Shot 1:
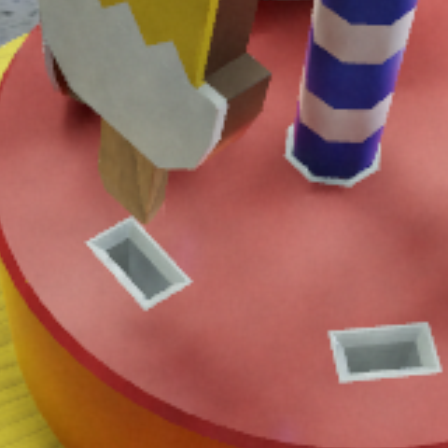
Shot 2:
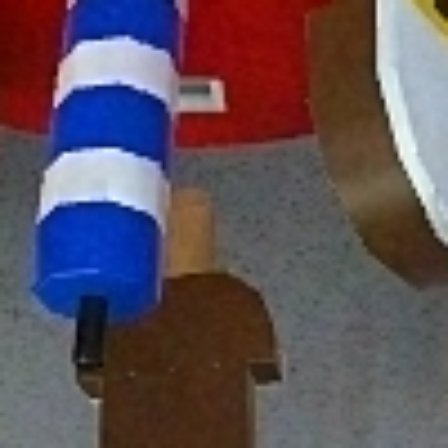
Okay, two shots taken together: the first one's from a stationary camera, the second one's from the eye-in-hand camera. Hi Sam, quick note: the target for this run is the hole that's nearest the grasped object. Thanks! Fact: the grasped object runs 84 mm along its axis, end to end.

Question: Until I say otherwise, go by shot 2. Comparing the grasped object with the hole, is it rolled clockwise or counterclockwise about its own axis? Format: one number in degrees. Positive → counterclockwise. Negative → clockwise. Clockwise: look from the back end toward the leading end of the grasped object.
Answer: +7
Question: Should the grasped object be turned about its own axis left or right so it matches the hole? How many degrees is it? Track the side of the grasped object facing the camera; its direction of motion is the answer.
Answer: right, 7°
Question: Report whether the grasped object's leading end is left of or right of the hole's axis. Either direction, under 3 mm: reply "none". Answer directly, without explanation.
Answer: none
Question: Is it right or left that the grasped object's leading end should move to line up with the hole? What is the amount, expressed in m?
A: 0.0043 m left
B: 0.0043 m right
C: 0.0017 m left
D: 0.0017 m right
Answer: C
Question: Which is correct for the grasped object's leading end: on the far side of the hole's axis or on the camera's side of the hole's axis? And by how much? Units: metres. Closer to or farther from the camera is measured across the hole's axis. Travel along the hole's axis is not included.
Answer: far side, 0.0023 m
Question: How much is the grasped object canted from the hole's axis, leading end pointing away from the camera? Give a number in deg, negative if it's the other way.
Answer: +5
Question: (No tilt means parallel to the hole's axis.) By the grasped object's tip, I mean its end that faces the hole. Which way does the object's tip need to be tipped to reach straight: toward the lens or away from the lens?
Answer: Toward the lens, by 5°.
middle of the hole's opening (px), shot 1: (138, 262)
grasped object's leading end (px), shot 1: (127, 205)
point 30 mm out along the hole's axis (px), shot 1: (136, 100)
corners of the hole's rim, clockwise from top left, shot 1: (96, 244), (130, 224), (181, 280), (147, 301)
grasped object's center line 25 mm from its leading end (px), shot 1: (148, 50)
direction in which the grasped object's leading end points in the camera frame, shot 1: [-0.17, 0.44, 0.88]
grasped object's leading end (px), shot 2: (179, 191)
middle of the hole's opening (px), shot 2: (174, 95)
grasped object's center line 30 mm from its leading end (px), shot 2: (179, 383)
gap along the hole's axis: 0.0150 m
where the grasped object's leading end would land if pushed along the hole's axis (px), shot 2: (185, 105)
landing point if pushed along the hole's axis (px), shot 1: (129, 277)
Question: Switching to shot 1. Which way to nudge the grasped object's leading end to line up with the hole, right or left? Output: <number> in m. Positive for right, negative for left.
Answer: +0.0013
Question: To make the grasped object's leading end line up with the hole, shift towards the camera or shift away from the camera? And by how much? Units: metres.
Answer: away, 0.0025 m
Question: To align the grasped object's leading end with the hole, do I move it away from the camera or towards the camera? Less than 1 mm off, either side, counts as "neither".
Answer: away
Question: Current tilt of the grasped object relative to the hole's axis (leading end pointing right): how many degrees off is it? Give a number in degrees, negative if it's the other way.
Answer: -6
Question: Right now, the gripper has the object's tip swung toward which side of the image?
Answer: Left
